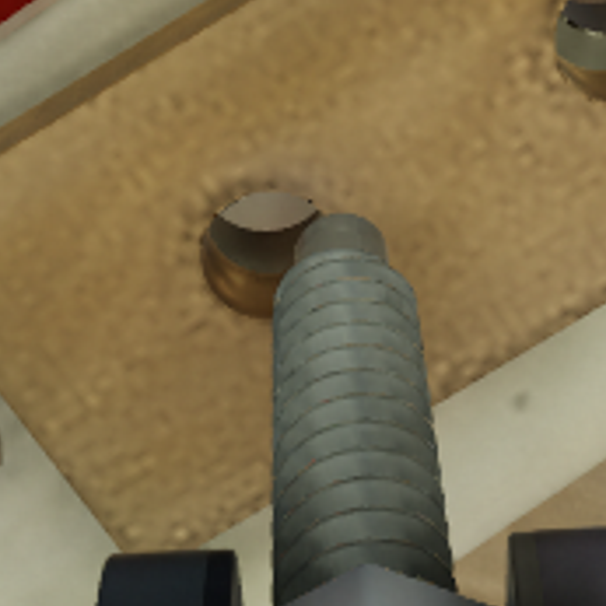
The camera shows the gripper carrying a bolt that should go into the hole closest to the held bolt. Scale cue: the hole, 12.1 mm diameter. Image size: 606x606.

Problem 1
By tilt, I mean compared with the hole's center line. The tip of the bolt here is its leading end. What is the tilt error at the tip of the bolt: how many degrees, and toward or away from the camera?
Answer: 10° toward the camera

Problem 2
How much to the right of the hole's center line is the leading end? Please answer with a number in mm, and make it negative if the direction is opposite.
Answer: 5.9

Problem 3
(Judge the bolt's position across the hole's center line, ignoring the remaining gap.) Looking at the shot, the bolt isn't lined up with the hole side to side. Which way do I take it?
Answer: Left

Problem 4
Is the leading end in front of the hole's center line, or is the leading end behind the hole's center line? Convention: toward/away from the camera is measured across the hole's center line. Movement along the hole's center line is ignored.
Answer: In front

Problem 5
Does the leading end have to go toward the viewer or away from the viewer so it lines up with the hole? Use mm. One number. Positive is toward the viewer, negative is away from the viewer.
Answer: -5.8
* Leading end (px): [340, 248]
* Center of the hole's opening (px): [270, 257]
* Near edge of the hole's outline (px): [268, 192]
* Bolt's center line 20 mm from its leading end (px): [352, 423]
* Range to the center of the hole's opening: 13.6 cm
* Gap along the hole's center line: 10.7 mm
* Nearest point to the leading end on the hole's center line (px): [268, 318]
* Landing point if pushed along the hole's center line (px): [336, 192]
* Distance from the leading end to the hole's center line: 8.3 mm
